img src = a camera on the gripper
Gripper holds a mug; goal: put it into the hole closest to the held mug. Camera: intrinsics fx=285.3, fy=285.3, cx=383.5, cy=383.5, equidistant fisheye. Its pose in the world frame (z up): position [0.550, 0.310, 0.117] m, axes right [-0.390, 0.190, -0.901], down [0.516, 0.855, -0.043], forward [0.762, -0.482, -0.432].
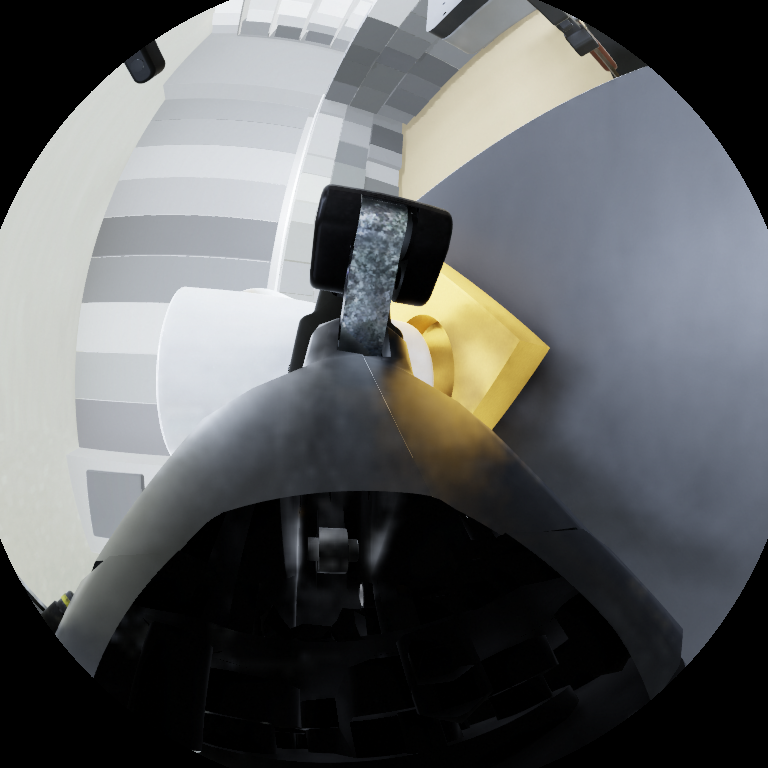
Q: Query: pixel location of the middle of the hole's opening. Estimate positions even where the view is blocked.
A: [415, 375]
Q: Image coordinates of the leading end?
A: [399, 379]
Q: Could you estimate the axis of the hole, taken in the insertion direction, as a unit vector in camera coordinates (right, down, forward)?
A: [0.90, 0.04, 0.43]
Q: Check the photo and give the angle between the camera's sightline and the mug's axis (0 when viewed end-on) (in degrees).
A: 59°
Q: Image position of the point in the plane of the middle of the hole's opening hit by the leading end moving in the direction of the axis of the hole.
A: [411, 380]
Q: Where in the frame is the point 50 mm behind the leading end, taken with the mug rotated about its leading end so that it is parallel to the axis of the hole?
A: [318, 375]
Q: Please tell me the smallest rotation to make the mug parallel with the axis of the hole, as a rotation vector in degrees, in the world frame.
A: [3, 1, 0]
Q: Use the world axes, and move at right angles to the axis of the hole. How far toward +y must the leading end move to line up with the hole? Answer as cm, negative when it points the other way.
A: -0.1
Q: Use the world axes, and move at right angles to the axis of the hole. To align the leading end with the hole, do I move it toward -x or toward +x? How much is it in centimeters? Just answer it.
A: -x, 0.5 cm
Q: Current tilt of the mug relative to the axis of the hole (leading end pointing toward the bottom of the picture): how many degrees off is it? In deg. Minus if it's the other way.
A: -1
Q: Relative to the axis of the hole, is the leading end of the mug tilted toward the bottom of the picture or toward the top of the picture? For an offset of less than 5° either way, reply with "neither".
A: neither
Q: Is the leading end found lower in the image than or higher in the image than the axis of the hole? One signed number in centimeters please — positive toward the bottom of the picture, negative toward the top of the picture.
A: 0.4
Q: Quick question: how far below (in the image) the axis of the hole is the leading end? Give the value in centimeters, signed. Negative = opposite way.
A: 0.4
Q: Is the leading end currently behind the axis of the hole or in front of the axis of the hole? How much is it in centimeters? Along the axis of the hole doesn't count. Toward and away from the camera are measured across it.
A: behind, 0.4 cm
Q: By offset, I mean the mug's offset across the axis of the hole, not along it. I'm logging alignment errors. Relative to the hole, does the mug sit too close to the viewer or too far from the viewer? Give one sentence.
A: It sits too far from the viewer.
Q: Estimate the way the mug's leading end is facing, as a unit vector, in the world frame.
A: [0.02, -0.05, -1.00]
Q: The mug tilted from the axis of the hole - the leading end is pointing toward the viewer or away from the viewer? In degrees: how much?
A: away, 3°
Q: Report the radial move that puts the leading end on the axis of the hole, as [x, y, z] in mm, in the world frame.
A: [-4.9, -0.9, 0.0]
